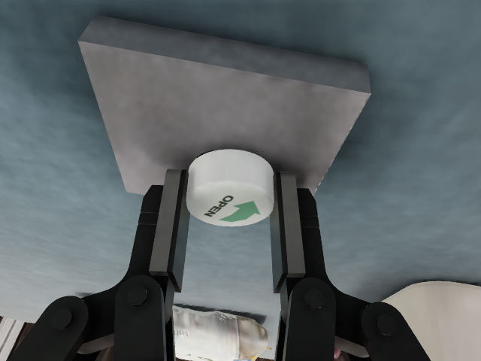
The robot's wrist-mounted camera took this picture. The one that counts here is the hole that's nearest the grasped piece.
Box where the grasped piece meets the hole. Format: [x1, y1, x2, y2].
[150, 70, 340, 260]
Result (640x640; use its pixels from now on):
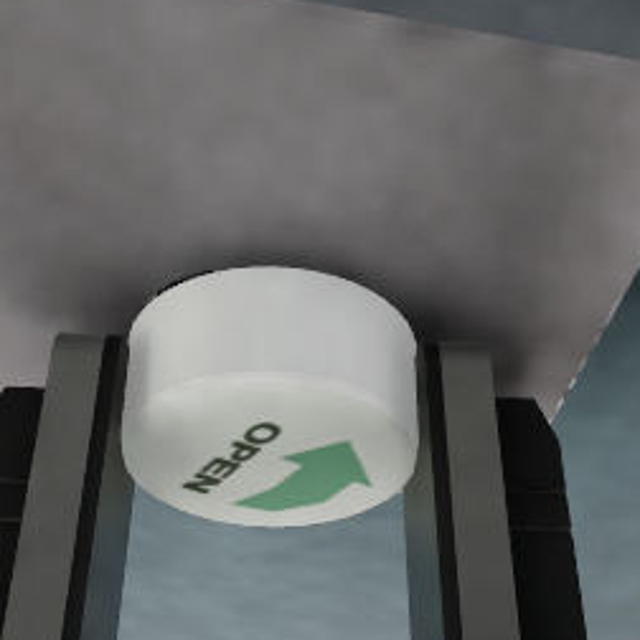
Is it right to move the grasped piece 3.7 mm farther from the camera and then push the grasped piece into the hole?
No. Swing the grasped piece's tail end 7 deg left, pivoting on its leading end. Then make that move, and push it straight in.
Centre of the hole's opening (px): [275, 359]
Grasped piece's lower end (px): [272, 356]
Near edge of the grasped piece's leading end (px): [288, 266]
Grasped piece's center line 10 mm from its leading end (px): [270, 432]
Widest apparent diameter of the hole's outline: 287 px
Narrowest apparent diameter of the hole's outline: 163 px
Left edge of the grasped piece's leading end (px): [128, 344]
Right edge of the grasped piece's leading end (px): [413, 366]
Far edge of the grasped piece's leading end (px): [259, 428]
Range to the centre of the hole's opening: 13.1 cm
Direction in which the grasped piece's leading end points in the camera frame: [0.01, -0.83, 0.55]
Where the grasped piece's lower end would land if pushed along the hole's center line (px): [275, 341]
